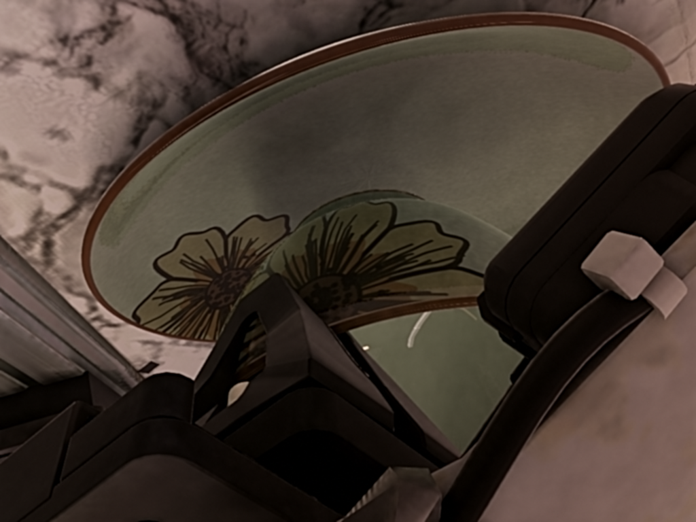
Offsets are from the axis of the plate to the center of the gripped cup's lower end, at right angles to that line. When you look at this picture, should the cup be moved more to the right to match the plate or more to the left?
right
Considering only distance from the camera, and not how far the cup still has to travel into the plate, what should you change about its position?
Move it farther from the camera
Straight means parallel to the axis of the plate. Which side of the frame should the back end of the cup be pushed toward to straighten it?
Right
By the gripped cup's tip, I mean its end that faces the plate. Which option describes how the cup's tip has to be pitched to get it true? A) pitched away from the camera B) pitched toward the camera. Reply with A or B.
B
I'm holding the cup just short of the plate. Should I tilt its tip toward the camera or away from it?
Toward the camera.
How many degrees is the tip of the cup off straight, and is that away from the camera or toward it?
12°, away from the camera
